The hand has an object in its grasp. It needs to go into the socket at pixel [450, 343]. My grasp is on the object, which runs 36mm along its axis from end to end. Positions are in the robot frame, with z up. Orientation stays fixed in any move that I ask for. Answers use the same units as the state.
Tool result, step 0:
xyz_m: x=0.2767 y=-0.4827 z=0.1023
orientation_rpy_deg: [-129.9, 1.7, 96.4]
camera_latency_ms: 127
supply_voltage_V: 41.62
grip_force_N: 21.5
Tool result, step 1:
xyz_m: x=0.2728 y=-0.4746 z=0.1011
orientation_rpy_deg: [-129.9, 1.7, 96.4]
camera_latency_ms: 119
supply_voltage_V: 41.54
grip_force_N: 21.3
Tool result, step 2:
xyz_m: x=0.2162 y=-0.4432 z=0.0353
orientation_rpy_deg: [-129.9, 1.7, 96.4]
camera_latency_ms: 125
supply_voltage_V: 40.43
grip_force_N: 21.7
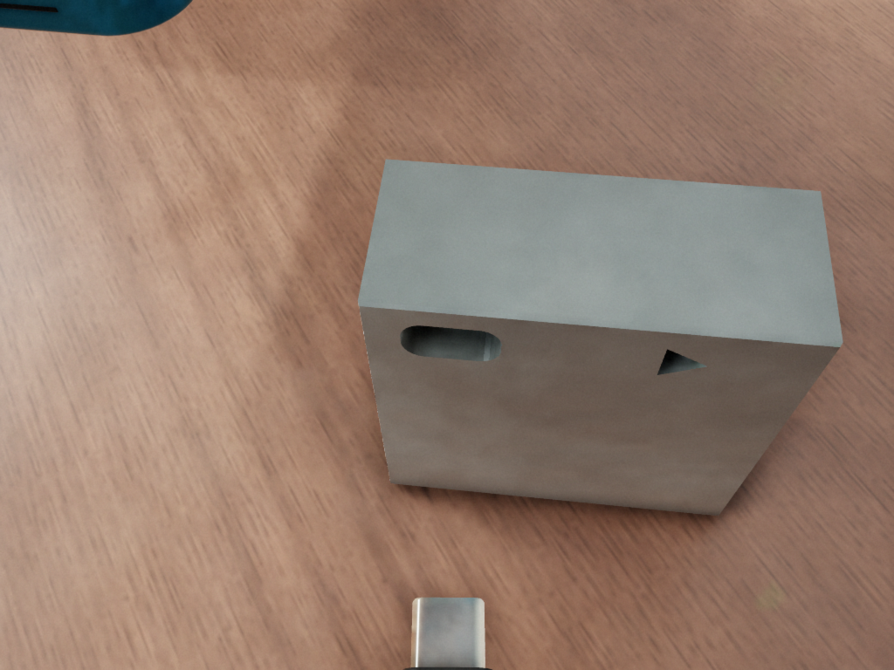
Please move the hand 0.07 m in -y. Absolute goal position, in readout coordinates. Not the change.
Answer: x=0.2162 y=-0.5132 z=0.0353
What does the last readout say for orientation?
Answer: [-129.9, 1.7, 96.4]
